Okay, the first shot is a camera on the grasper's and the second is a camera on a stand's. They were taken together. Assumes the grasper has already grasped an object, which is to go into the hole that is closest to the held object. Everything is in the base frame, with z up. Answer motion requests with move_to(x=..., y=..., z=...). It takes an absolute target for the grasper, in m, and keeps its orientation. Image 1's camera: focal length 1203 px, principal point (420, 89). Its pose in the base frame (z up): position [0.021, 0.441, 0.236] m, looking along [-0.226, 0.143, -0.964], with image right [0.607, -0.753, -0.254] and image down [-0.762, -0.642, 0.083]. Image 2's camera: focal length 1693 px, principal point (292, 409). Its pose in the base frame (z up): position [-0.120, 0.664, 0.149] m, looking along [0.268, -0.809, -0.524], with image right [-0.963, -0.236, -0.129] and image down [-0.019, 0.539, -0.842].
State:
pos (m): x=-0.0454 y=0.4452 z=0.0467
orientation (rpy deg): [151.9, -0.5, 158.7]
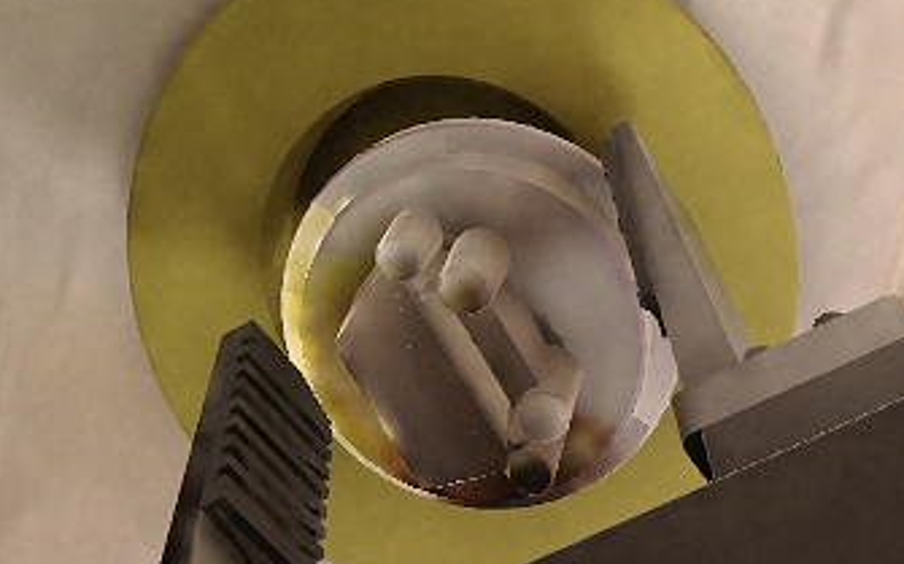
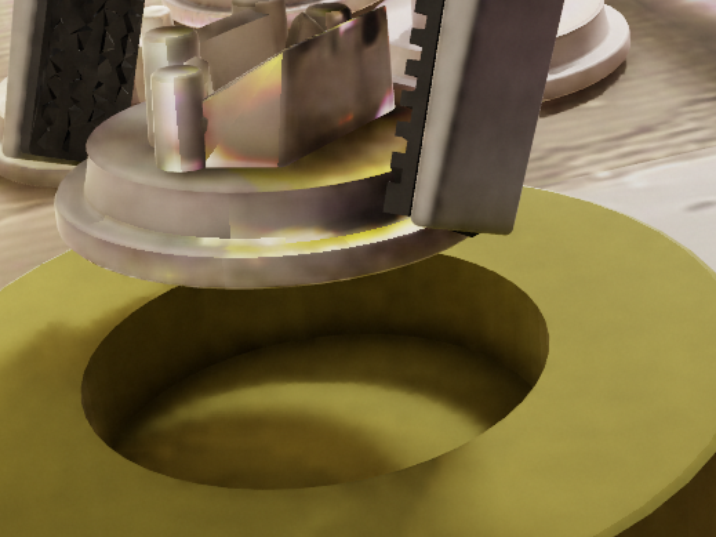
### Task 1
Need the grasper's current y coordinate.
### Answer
0.4452 m
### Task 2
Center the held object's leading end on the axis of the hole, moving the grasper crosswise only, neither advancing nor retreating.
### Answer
move_to(x=-0.0509, y=0.4566, z=0.0467)
